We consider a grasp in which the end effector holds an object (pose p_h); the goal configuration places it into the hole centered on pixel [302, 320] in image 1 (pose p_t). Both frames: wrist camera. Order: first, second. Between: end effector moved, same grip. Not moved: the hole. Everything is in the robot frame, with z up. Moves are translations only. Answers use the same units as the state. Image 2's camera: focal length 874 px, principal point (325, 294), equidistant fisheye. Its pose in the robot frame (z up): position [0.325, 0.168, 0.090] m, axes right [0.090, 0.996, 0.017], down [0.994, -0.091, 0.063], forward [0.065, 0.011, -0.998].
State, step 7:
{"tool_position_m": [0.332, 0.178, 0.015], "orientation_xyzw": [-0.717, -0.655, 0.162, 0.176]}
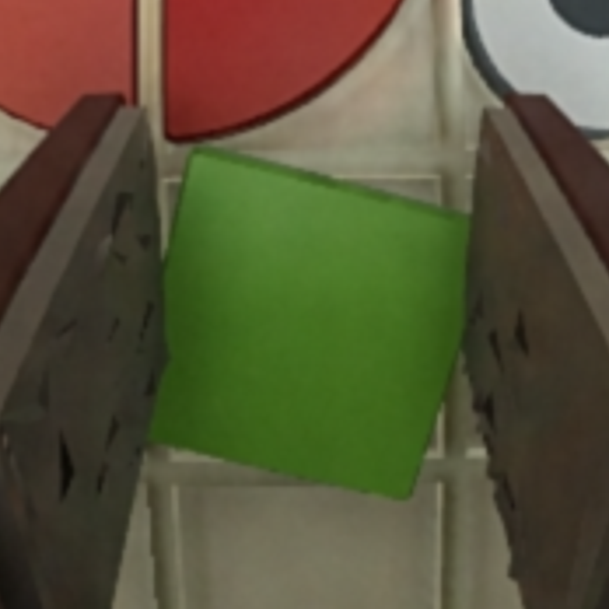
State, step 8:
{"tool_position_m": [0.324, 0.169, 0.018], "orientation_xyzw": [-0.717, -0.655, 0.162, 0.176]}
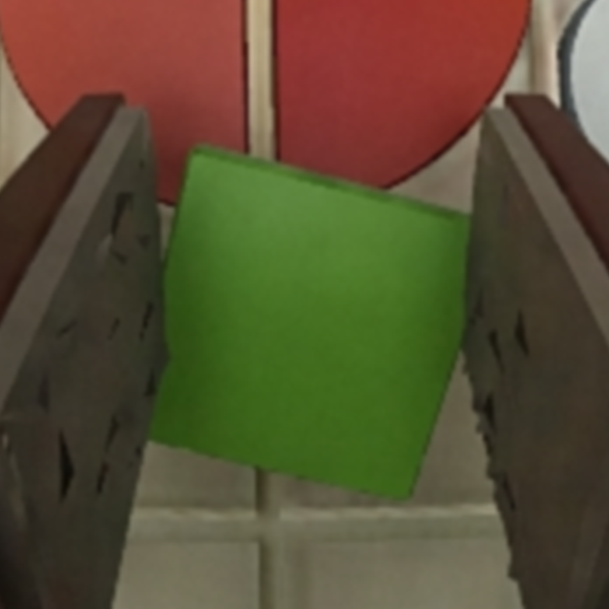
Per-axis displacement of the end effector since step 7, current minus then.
[-0.008, -0.009, 0.003]
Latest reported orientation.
[-0.717, -0.655, 0.162, 0.176]
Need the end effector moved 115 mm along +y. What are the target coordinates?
[0.324, 0.284, 0.018]
